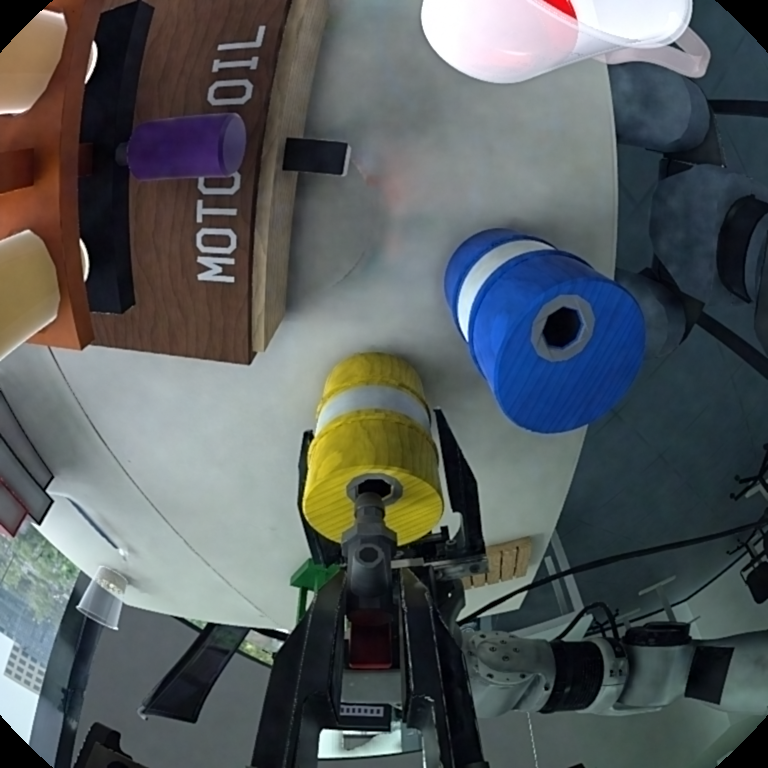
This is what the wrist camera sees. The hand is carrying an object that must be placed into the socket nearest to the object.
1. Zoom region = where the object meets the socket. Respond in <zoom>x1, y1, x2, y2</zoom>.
<zoom>290, 440, 450, 600</zoom>
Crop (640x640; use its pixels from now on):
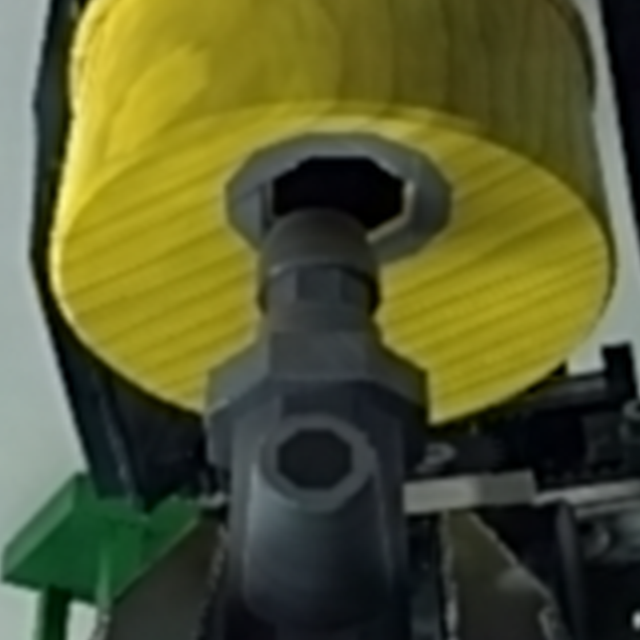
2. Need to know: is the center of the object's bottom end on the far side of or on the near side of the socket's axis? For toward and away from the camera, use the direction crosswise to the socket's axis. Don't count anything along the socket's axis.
Far side
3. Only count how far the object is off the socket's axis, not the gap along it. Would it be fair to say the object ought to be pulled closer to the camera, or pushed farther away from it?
pulled
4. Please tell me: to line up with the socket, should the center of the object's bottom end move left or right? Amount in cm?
0.19 cm right
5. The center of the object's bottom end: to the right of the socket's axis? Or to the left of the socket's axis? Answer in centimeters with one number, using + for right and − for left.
-0.19
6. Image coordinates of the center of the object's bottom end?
(318, 239)
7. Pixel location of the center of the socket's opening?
(338, 205)
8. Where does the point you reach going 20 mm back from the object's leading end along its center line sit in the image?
(318, 403)
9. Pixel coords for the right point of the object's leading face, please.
(371, 239)
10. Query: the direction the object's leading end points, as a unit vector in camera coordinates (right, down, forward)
[-0.03, -0.48, 0.88]
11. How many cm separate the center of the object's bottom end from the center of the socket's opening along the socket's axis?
0.18 cm
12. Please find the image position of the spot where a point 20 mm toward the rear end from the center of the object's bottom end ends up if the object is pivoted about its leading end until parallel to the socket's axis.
(319, 413)
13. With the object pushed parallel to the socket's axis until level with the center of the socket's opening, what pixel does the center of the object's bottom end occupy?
(318, 224)
